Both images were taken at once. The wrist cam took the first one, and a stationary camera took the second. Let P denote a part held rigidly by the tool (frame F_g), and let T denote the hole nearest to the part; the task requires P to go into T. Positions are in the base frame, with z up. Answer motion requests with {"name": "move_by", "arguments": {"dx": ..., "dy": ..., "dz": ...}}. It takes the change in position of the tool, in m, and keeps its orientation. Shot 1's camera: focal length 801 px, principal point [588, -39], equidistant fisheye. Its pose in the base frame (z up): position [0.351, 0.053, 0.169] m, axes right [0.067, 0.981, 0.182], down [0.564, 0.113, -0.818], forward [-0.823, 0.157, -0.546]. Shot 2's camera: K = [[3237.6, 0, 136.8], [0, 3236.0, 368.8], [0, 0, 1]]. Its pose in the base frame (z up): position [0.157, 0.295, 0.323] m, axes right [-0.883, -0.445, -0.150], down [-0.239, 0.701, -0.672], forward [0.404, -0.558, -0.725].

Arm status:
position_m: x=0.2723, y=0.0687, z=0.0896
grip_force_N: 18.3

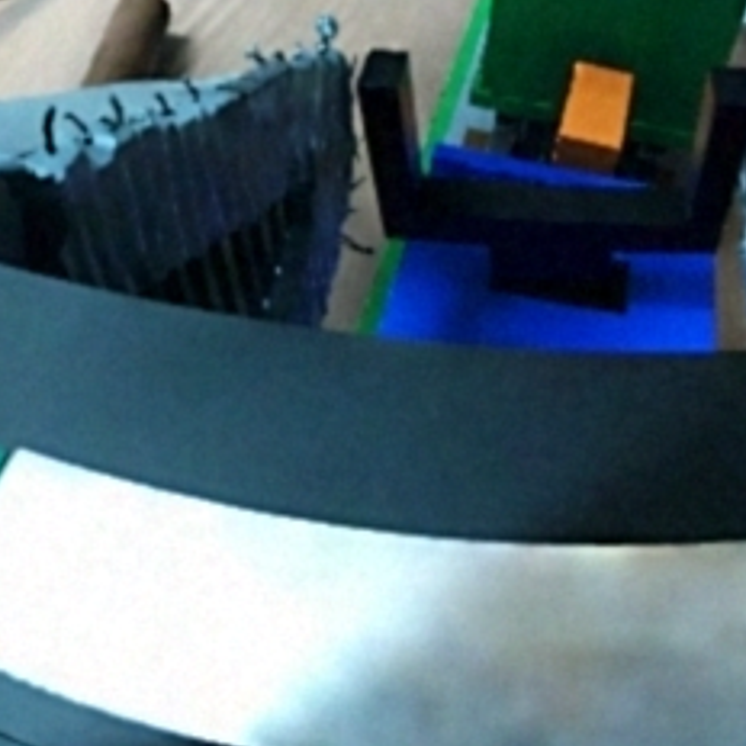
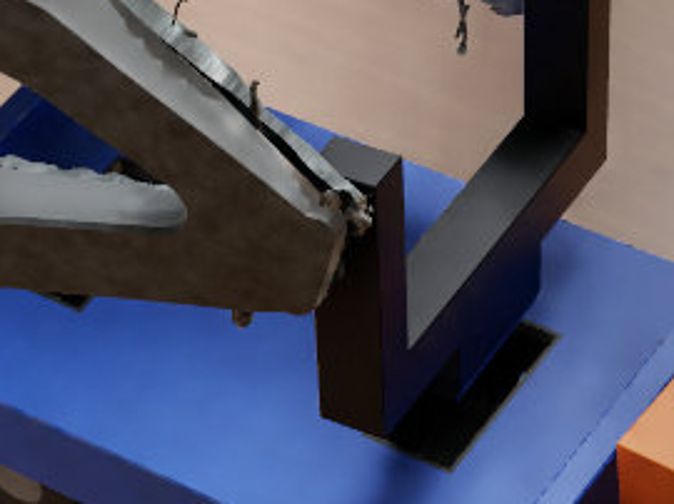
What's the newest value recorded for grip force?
18.3 N

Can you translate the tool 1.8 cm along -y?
{"name": "move_by", "arguments": {"dx": 0.0000, "dy": -0.0180, "dz": 0.0000}}
